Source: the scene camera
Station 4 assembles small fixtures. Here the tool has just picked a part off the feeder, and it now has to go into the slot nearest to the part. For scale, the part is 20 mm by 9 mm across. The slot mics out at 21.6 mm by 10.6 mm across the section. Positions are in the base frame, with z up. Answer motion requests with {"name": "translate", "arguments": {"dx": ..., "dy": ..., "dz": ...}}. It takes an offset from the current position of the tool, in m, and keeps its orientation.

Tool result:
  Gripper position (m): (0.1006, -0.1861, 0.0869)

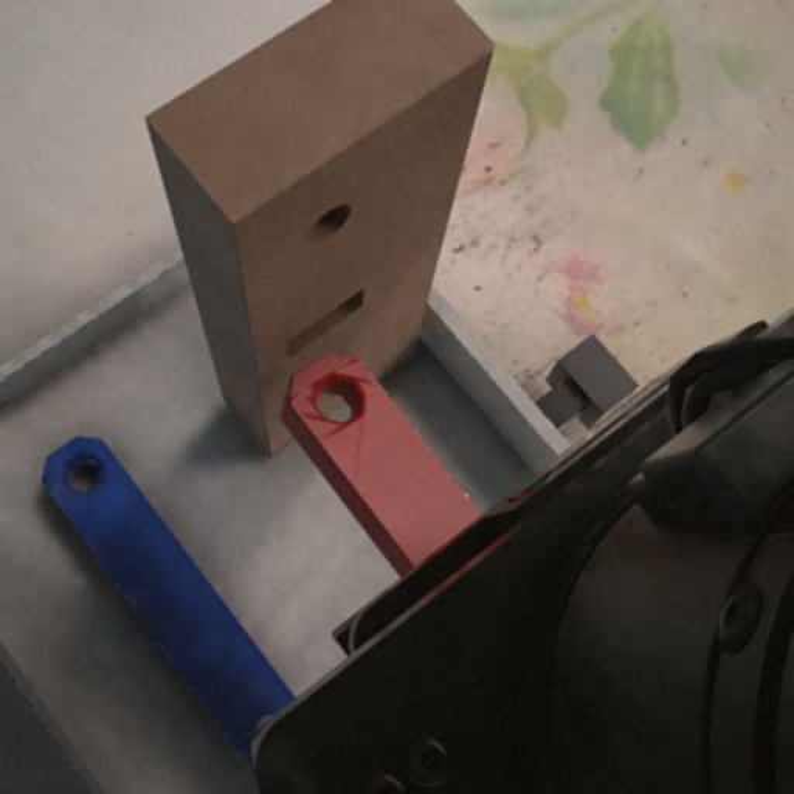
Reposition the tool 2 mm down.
{"name": "translate", "arguments": {"dx": 0.0000, "dy": 0.0000, "dz": -0.0020}}
